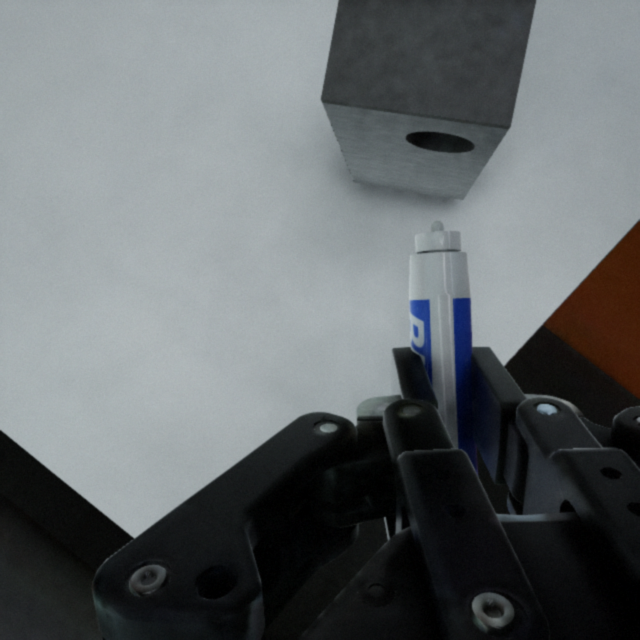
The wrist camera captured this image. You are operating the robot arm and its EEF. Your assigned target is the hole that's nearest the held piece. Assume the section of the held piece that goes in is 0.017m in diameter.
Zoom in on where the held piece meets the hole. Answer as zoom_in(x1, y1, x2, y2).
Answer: zoom_in(300, 90, 640, 430)
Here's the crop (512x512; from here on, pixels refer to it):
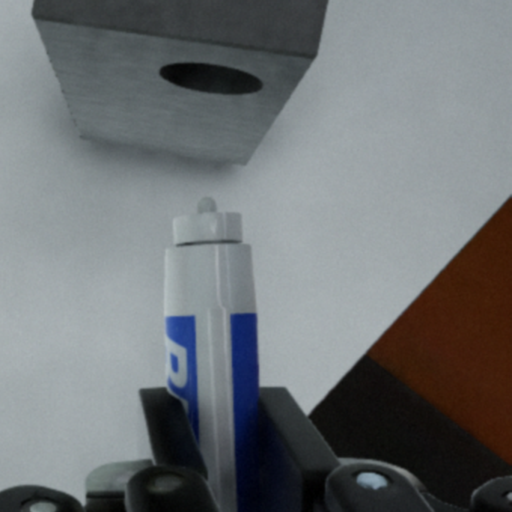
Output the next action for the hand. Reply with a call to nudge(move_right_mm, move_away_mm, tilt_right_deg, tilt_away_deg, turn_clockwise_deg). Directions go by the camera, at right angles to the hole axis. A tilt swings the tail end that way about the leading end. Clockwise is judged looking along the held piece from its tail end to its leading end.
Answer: nudge(-3.4, -7.0, -13, 0, 0)
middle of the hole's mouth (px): (210, 79)
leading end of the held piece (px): (206, 196)
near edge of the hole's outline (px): (212, 64)
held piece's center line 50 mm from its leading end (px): (215, 463)
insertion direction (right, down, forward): [0.18, -0.98, -0.06]
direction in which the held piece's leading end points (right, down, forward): [-0.04, -1.00, -0.02]
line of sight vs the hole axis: 75°
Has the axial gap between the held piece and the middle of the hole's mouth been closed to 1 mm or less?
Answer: no
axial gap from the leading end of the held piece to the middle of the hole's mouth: 20 mm
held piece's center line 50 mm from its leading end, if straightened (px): (155, 457)
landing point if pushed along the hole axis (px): (227, 92)
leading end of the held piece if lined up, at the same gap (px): (189, 188)
